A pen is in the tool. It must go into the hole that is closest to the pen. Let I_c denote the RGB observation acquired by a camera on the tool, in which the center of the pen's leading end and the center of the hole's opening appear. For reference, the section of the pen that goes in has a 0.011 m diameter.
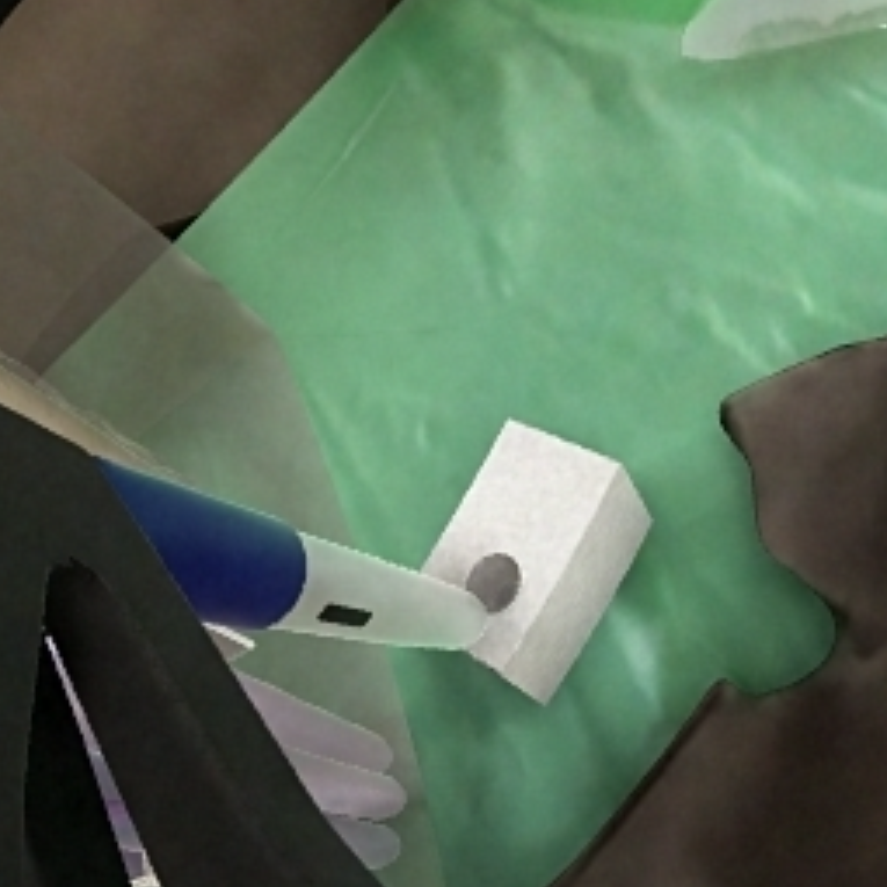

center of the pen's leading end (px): [466, 621]
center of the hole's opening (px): [492, 583]
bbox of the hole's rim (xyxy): [464, 553, 521, 614]
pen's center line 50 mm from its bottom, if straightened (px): [340, 526]
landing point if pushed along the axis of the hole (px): [472, 625]
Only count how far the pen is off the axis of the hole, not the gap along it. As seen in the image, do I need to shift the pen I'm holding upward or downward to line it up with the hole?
upward
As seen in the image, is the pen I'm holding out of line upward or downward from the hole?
downward
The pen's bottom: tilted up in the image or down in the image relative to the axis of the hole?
up
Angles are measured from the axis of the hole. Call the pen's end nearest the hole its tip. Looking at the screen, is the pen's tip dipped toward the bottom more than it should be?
No
